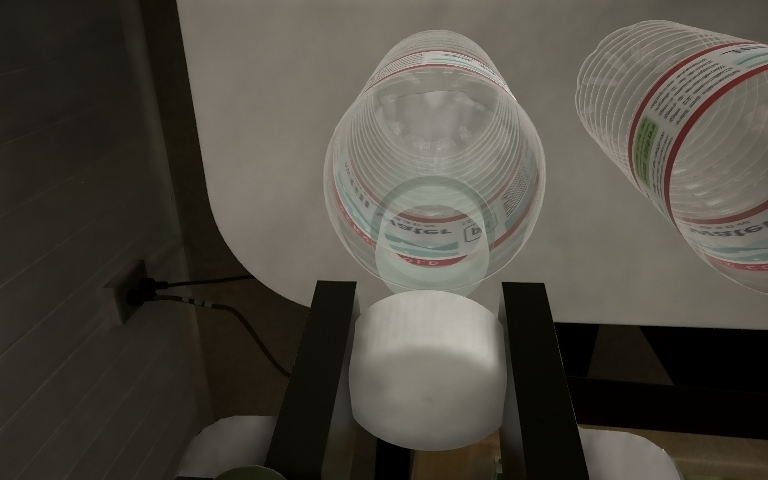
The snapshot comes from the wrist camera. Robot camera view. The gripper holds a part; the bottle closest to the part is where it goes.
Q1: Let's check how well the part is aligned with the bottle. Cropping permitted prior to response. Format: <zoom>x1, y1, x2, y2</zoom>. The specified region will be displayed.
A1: <zoom>200, 50, 630, 480</zoom>
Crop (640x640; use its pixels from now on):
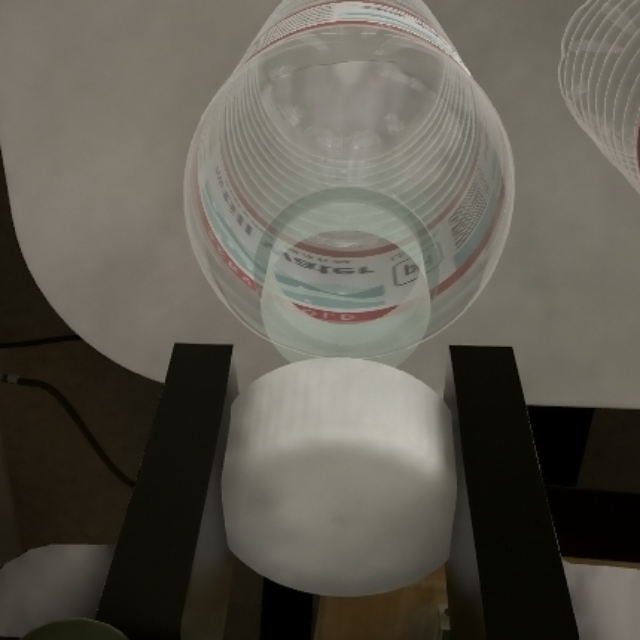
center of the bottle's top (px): [345, 276]
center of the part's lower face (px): [339, 447]
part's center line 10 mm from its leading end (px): [337, 516]
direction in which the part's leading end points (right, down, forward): [0.08, -0.58, 0.81]
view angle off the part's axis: 46.7°
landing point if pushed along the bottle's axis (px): [344, 306]
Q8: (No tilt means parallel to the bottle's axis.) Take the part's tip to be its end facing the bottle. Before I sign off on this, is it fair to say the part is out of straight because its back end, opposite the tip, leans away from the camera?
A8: Yes
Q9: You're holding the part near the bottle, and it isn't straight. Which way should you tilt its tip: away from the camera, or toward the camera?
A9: away
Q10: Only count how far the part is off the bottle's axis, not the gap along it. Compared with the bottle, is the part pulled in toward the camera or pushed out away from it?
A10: Pushed out
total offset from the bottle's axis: 5.2 mm
